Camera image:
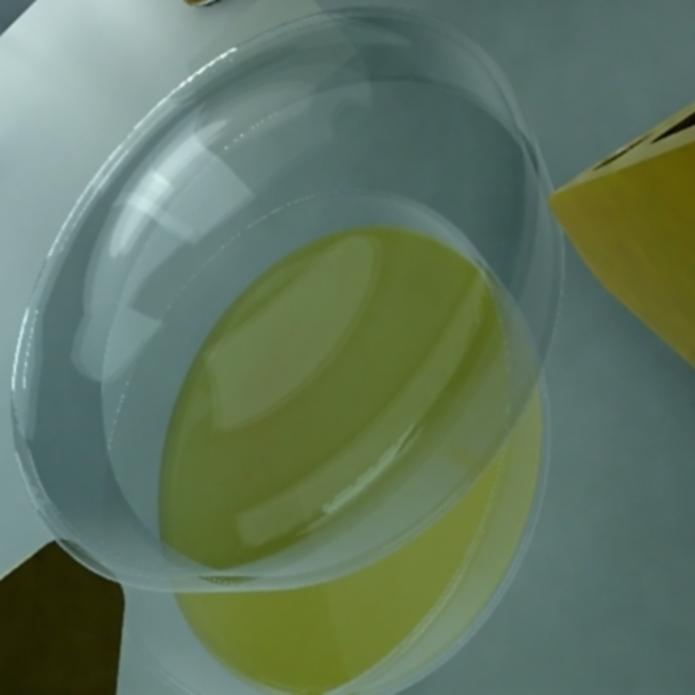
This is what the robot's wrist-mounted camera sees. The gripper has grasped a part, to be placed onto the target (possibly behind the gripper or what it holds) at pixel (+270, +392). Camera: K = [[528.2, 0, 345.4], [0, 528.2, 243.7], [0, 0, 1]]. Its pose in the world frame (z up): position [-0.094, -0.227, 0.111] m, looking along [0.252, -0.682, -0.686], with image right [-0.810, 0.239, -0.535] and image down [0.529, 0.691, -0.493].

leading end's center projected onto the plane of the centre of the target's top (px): (316, 300)
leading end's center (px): (289, 280)
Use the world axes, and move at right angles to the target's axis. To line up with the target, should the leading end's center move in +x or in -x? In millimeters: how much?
15.1 mm +x
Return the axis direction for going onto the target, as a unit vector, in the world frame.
[0.00, 0.00, -1.00]
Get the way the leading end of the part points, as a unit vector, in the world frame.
[0.04, -0.07, -1.00]
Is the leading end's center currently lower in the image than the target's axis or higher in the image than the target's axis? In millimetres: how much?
20.6 mm higher
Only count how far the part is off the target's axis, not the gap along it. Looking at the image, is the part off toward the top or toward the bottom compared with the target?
It's off toward the top of the image.
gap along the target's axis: 9.5 mm
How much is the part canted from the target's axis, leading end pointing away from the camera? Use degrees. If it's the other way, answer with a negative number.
5
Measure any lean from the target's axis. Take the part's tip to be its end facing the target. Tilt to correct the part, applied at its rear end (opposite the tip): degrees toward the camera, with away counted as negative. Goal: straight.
-5°
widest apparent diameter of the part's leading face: 552 px
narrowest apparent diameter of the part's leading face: 413 px
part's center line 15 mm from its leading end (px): (241, 245)
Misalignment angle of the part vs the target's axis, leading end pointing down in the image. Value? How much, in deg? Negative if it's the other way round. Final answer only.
-1
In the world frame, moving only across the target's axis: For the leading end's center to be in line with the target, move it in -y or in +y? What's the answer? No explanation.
+y
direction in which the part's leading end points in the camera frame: [0.48, 0.46, 0.74]
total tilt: 5°
